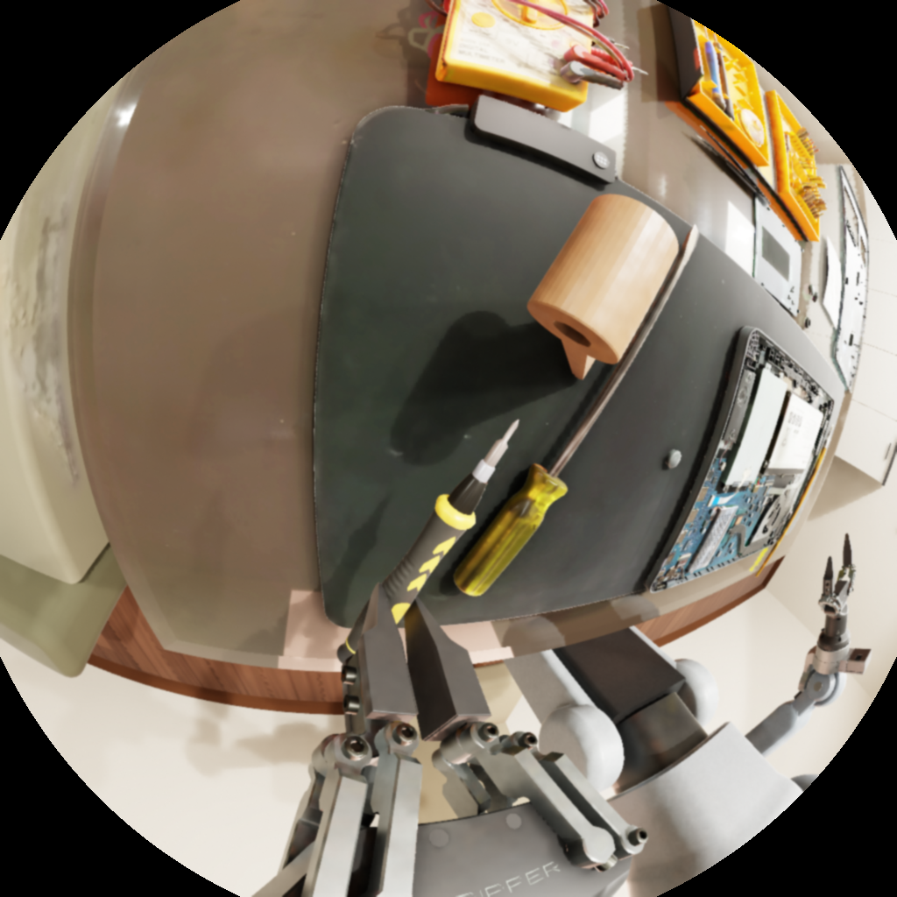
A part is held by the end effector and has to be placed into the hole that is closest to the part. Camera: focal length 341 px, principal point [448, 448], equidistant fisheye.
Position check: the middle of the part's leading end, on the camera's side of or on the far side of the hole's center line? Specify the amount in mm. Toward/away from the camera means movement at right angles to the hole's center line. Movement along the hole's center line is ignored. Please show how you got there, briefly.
Leading end at [518, 419], hole at [572, 334]
Gap along the axis ≈ 31.4 mm
Pushed straight in, it lands at [573, 332]
Its miss has a component of 1.4 px towards the camera
Scale that way ≈ 0.77 px/mm
Offset = 1.4 / 0.77 = 1.8 mm
Final answer: 1.8 mm to the camera's side

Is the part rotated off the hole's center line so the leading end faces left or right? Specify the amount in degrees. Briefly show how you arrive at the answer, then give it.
Leading end at [518, 419]
50 mm back along its center line: [434, 541]
If it were straight, that would be at [434, 544]
The difference has a component of 1.5 px left
At about 2.93 px/mm, that's 1.5 / 2.93 = 0.5 mm
Its tail end leans asin(0.5 / 50) = 1° that way, so its leading end points right
Final answer: 1° right

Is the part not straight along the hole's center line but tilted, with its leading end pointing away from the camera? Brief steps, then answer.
If it were straight, the part would be seen about 93° from end-on
It's seen about 95° from end-on
Its tail end leans 95 - 93 = 2° away from the camera, so its leading end points towards the camera
Final answer: No

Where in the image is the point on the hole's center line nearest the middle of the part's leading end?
[518, 419]
